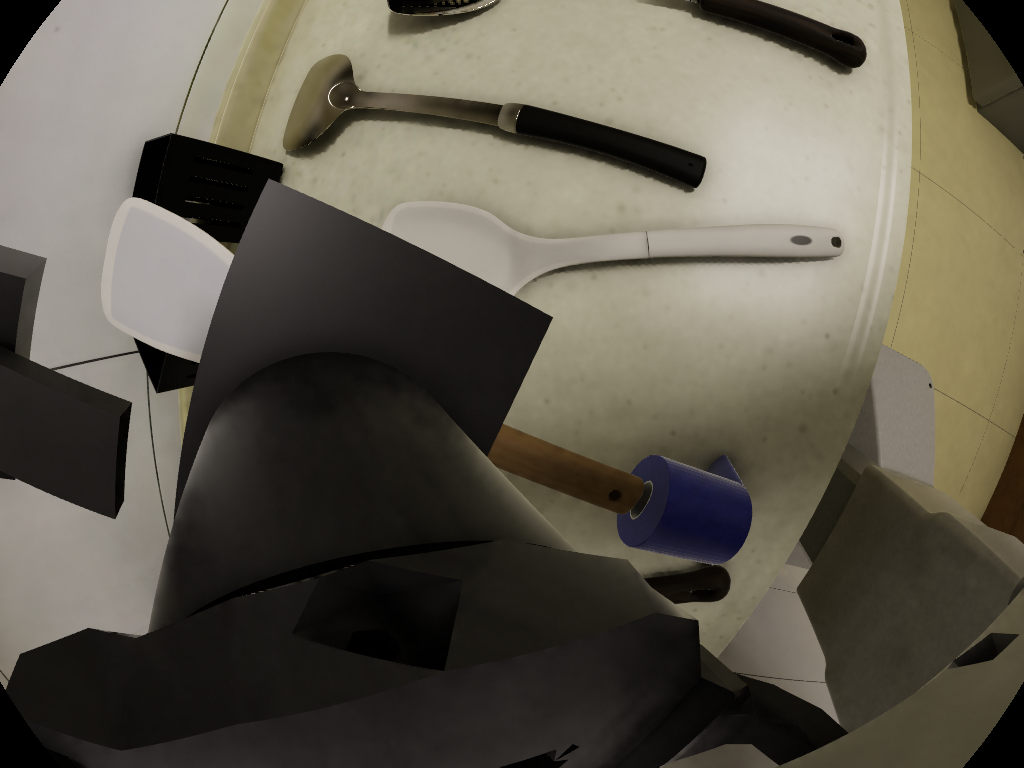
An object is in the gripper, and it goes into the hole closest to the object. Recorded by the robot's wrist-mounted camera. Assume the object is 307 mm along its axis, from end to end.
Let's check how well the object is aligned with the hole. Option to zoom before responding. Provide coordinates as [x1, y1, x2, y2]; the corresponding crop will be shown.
[460, 380, 710, 630]
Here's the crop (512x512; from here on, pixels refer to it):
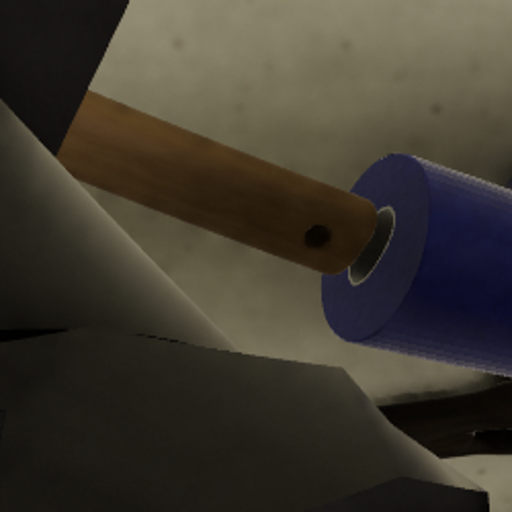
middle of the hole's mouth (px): (371, 246)
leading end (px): (361, 242)
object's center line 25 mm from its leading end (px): (274, 210)
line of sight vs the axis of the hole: 60.6°
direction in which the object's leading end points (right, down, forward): [0.90, 0.40, 0.19]
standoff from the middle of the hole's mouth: 13.2 mm
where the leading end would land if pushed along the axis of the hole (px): (406, 255)
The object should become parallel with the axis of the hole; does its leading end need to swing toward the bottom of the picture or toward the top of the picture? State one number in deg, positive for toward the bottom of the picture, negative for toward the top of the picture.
-2.8
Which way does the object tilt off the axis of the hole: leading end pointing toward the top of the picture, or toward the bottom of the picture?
down
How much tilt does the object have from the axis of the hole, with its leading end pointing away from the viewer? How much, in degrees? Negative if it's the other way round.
4.5
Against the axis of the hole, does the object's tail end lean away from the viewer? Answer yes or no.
no
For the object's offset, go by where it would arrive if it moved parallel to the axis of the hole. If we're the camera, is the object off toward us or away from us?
toward us
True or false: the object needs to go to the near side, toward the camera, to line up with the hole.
False
